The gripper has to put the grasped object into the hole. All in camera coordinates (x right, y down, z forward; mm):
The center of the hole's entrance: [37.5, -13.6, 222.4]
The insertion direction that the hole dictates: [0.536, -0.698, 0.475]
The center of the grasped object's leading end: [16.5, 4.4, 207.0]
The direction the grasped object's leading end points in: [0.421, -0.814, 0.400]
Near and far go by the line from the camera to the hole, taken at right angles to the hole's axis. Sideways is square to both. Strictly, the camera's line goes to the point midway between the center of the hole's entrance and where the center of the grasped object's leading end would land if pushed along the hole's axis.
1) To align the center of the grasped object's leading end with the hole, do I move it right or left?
right
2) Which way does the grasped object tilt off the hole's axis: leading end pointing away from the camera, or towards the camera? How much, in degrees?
towards, 5 degrees
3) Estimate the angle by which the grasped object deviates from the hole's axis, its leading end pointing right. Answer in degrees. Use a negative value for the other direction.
-9
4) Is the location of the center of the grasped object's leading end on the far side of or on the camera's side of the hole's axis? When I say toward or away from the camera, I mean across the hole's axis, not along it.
camera's side
